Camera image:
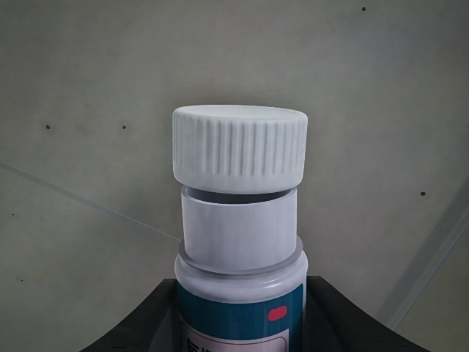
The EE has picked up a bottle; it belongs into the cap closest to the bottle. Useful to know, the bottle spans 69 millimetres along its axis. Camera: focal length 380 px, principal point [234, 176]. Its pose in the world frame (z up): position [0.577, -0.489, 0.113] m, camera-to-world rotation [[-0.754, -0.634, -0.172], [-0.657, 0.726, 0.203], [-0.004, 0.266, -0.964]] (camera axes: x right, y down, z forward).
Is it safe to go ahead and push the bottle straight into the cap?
Not yet. Tilt the bottle's tail end 4° left, pivoting on its leading end. Shift the bottle 5 mm away from the camera. Then slide it straight in.

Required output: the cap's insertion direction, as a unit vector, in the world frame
[0.63, -0.78, 0.00]

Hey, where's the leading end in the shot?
[238, 186]

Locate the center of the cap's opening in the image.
[237, 174]

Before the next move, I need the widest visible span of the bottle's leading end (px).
115

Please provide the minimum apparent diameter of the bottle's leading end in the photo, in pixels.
33

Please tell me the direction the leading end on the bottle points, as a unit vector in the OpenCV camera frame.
[-0.03, -0.97, -0.25]

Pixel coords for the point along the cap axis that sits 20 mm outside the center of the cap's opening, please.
[235, 240]

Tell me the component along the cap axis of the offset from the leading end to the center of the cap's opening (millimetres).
2

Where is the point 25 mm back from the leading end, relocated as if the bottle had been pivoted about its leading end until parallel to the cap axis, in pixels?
[235, 270]

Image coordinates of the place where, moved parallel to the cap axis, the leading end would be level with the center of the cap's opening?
[239, 179]
